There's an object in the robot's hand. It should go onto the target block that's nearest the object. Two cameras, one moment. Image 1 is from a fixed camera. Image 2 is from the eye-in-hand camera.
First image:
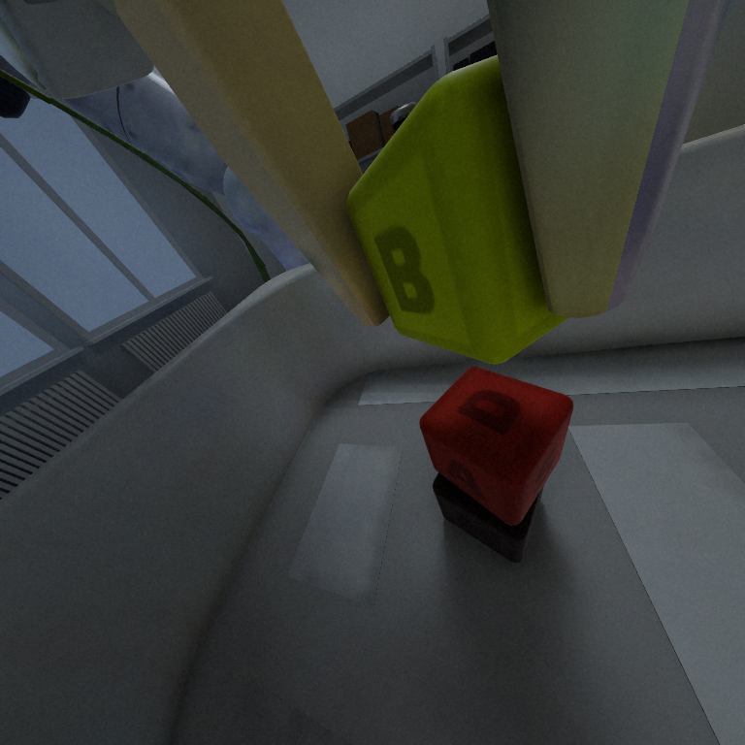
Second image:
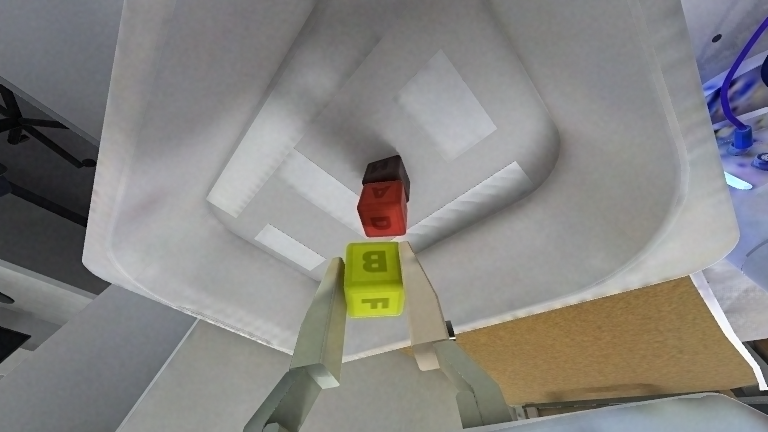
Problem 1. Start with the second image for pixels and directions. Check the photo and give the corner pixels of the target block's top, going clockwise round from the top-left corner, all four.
(356, 209), (399, 205), (405, 236), (366, 238)
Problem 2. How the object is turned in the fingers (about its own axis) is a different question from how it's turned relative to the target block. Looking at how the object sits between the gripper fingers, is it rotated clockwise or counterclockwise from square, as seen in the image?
Clockwise
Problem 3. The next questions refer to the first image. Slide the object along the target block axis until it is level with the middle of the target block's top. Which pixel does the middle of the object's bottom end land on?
(495, 409)
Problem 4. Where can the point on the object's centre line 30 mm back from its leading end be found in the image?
(460, 153)
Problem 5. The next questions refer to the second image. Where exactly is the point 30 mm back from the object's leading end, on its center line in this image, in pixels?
(375, 297)
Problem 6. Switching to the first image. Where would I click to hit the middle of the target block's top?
(489, 407)
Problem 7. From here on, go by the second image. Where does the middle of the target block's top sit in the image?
(381, 223)
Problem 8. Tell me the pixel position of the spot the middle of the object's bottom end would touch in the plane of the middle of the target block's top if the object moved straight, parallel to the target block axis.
(379, 223)
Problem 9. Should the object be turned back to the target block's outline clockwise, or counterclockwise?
counterclockwise
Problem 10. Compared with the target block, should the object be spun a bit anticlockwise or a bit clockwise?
anticlockwise
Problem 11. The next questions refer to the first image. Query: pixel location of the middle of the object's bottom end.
(492, 314)
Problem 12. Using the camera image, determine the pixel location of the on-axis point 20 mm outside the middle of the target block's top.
(486, 358)
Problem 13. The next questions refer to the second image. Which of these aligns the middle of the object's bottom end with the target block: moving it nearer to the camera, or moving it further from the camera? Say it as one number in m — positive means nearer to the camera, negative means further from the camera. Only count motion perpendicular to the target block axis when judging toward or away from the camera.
0.0007
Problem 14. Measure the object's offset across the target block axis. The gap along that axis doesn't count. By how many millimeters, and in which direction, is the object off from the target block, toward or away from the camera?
0.7 mm away from the camera
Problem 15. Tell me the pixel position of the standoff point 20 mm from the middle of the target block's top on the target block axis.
(378, 242)
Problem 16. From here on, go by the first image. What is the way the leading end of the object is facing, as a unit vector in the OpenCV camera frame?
[0.40, 0.80, 0.44]
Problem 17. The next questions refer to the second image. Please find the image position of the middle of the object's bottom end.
(373, 257)
